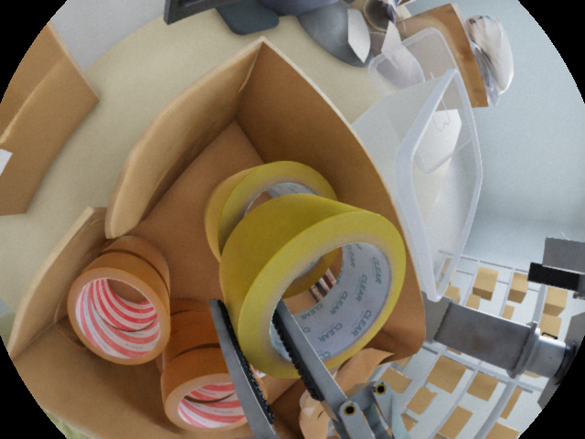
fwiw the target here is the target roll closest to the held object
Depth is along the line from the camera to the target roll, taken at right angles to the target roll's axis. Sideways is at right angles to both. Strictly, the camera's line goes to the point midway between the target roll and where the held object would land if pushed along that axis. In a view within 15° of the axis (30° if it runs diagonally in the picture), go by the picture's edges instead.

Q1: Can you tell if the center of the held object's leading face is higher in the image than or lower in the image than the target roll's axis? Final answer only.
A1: Lower
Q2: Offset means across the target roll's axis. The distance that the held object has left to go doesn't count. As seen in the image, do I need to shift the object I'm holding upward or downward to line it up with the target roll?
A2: upward
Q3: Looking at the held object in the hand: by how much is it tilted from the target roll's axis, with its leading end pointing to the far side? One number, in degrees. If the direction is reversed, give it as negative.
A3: 2
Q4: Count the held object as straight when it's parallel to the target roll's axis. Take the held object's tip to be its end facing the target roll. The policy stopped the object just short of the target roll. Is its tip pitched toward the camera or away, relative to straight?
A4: Its tip is pitched away from the camera.
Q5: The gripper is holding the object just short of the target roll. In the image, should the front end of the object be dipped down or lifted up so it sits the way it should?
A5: down
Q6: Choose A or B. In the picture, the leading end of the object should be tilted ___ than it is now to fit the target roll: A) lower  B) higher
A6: A
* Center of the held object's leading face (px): (294, 268)
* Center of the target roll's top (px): (289, 233)
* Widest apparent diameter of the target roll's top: 141 px
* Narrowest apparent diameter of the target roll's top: 122 px
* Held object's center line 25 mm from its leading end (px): (310, 283)
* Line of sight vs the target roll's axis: 32 degrees
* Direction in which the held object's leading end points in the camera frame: [-0.42, -0.24, 0.87]
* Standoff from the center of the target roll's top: 15.2 mm
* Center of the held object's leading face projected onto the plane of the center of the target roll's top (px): (285, 262)
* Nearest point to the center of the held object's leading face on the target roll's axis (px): (299, 237)
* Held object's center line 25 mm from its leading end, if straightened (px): (313, 278)
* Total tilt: 9 degrees
